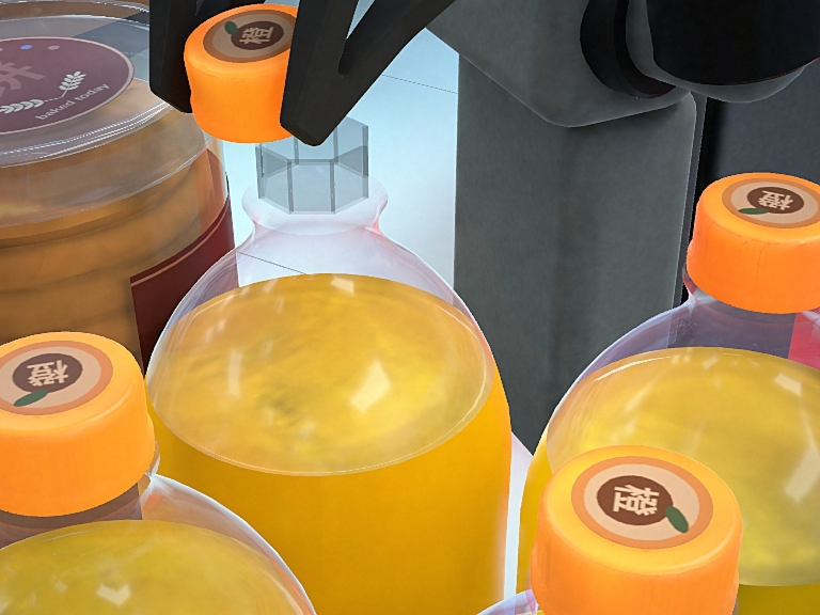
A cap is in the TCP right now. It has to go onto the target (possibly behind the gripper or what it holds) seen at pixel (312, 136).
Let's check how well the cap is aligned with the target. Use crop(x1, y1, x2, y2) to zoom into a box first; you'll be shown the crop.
crop(90, 0, 440, 350)
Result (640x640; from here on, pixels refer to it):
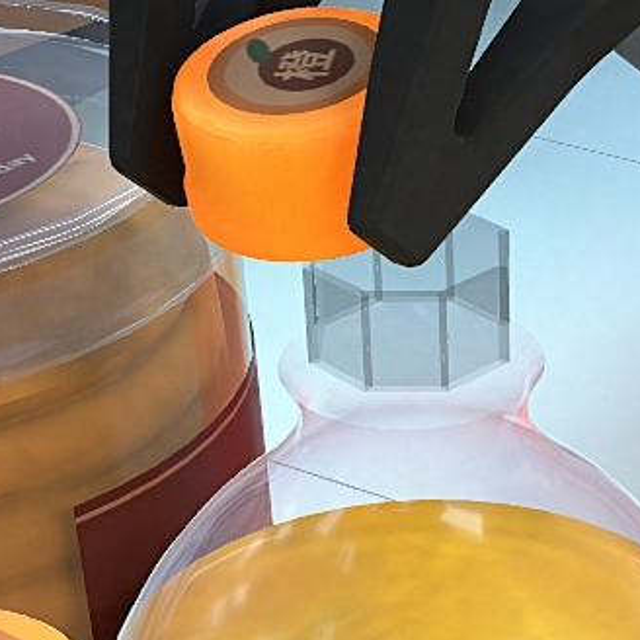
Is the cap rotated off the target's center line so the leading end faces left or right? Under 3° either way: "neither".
right
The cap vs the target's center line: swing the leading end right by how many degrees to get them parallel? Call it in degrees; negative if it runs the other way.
-7
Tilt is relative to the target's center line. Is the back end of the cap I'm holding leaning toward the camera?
Yes.
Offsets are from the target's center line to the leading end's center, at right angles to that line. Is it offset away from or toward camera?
Away
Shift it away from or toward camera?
Toward
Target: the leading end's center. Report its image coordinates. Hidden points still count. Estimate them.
(321, 184)
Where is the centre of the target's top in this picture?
(407, 249)
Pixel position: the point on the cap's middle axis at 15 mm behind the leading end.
(299, 75)
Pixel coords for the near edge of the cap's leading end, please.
(325, 260)
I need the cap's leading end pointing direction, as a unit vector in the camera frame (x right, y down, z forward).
[0.10, 0.74, 0.67]
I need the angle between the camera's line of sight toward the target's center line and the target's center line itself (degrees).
64°
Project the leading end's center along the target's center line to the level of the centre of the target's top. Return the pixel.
(324, 239)
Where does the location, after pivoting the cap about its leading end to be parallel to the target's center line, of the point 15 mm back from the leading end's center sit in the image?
(314, 65)
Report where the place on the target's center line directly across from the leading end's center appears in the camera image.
(405, 193)
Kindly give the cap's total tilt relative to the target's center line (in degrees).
11°
